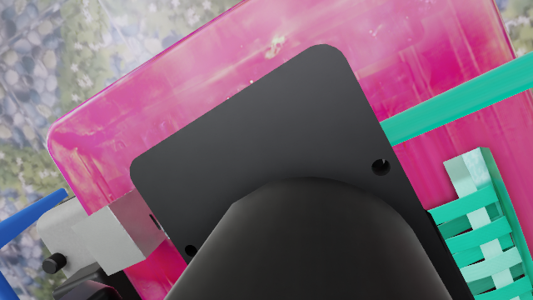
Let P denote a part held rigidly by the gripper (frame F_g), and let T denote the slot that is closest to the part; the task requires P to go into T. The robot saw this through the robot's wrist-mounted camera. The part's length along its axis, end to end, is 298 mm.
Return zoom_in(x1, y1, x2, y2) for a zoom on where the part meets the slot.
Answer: zoom_in(100, 190, 200, 290)
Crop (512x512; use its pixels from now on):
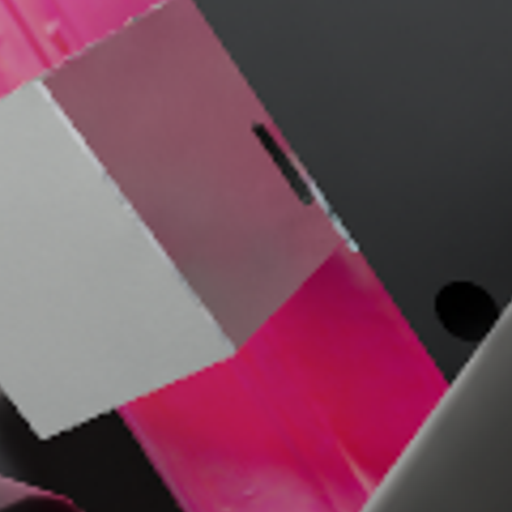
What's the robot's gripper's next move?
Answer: Tilt the part's rear end 3° farther from the camera, pivoting on its leading end. Shift the part 11 mm up in the image and 2 mm farther from the camera. Then slide it straight in.
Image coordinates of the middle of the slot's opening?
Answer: [281, 162]
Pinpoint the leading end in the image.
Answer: [326, 213]
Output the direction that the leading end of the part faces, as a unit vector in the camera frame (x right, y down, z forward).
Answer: [-0.81, 0.41, 0.42]
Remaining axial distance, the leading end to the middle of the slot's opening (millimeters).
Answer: 7 mm
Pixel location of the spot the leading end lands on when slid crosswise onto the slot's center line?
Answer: [309, 148]
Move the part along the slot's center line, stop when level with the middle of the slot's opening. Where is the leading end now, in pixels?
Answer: [298, 227]
